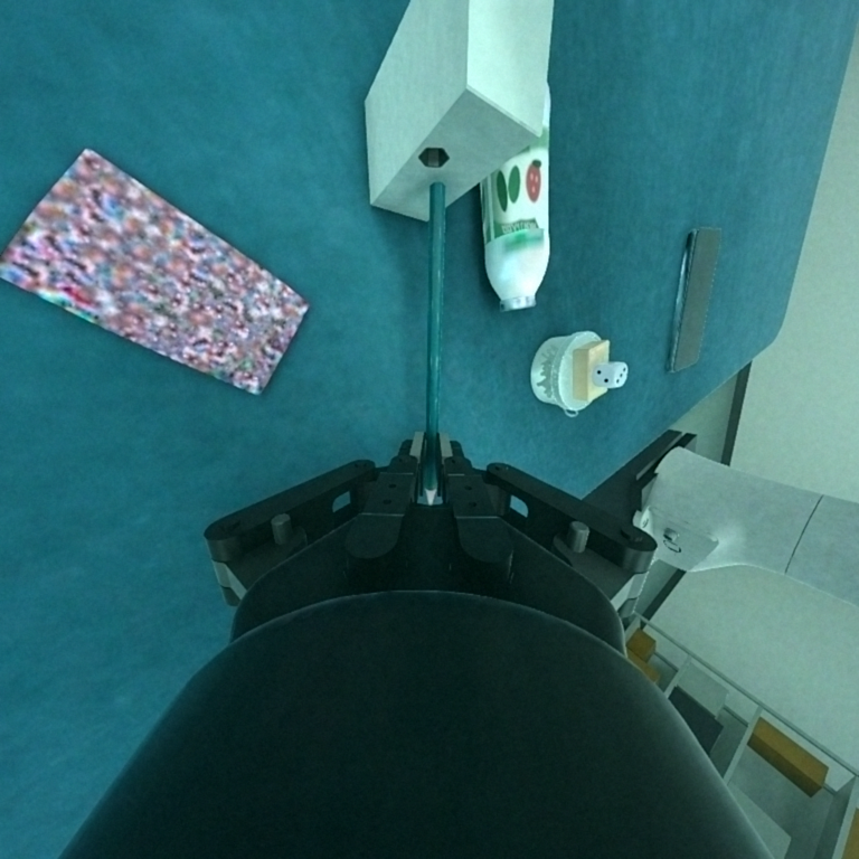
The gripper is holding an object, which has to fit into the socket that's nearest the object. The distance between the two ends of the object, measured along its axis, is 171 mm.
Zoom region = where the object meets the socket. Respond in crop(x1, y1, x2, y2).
crop(370, 140, 510, 280)
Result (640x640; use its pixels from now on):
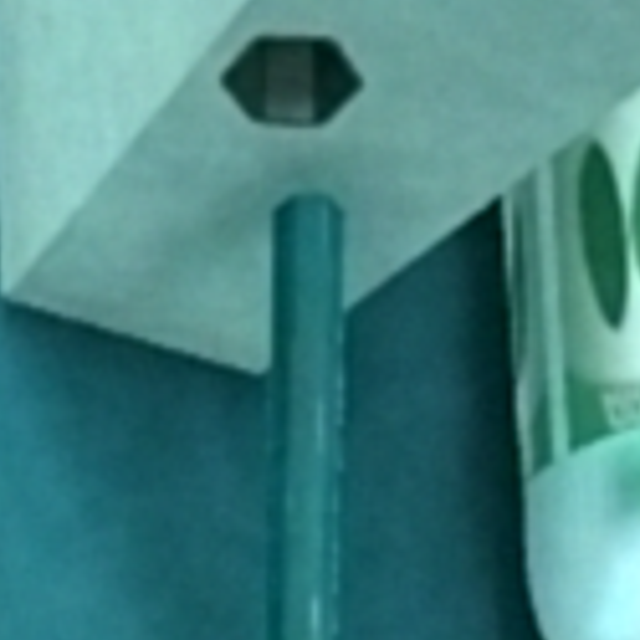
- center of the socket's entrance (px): x=291, y=82
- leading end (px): x=309, y=207
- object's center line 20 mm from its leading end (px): x=303, y=445
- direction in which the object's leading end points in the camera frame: [0.02, -0.95, -0.31]
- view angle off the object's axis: 66°
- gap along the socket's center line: 3.4 mm
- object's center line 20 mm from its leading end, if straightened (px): x=308, y=442
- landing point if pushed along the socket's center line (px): x=309, y=166
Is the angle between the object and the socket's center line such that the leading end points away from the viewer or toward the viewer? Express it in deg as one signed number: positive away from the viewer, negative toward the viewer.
-2
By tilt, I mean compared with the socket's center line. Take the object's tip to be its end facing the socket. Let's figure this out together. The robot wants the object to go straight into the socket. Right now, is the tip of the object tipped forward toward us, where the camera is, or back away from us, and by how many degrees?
Forward toward us, 2 degrees.
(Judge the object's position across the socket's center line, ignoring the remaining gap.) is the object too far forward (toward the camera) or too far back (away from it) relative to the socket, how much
too far back, 11.6 mm
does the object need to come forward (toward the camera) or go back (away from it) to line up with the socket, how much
forward, 11.6 mm
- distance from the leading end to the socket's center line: 11.8 mm
